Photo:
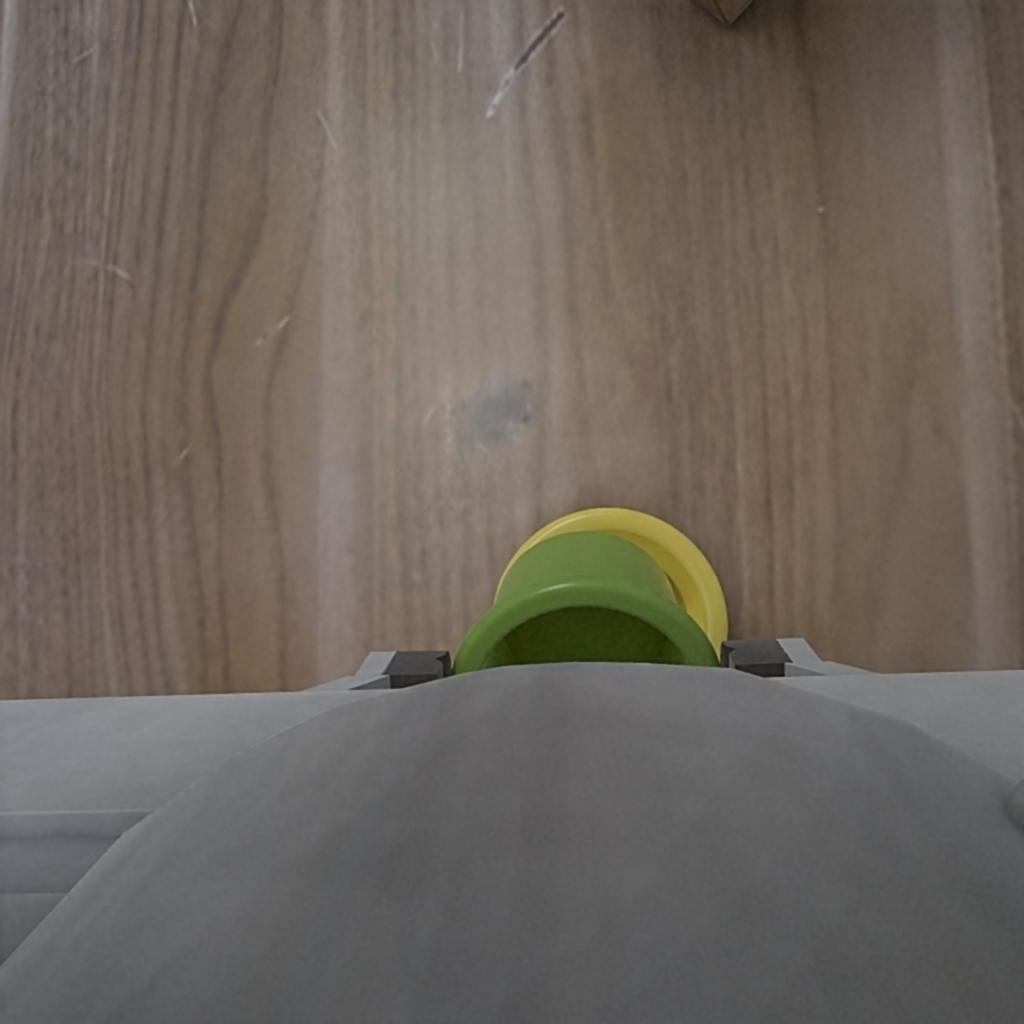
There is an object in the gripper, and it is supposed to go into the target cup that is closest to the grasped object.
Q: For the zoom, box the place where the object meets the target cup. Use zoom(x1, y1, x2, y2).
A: zoom(360, 430, 780, 850)
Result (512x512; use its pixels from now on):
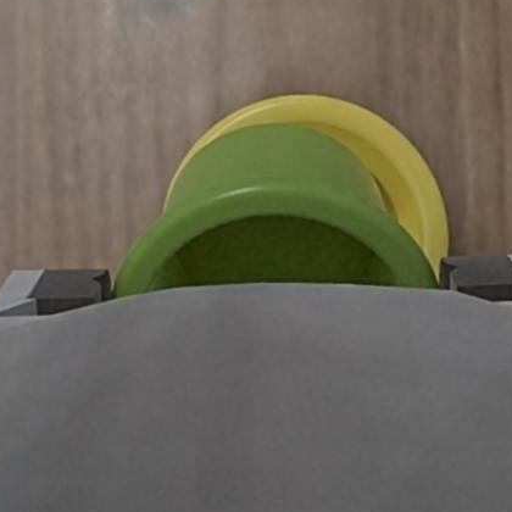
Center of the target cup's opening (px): (302, 236)
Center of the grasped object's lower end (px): (274, 222)
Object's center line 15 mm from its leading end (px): (274, 264)
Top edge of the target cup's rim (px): (300, 120)
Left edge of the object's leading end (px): (165, 224)
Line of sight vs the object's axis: 28°
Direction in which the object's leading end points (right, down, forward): [0.06, -0.38, 0.92]
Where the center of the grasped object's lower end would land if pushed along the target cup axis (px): (279, 224)
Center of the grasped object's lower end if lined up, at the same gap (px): (299, 235)
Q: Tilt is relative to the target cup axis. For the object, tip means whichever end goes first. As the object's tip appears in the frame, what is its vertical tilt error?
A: Tip tilted up
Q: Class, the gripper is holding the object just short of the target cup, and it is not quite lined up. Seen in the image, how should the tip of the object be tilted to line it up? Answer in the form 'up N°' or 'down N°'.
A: down 30°
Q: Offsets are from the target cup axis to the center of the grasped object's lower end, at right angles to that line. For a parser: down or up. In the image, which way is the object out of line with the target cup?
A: up
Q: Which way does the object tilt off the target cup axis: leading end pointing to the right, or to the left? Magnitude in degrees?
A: Left, 3°
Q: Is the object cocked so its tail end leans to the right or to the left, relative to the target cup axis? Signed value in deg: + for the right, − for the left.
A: 3
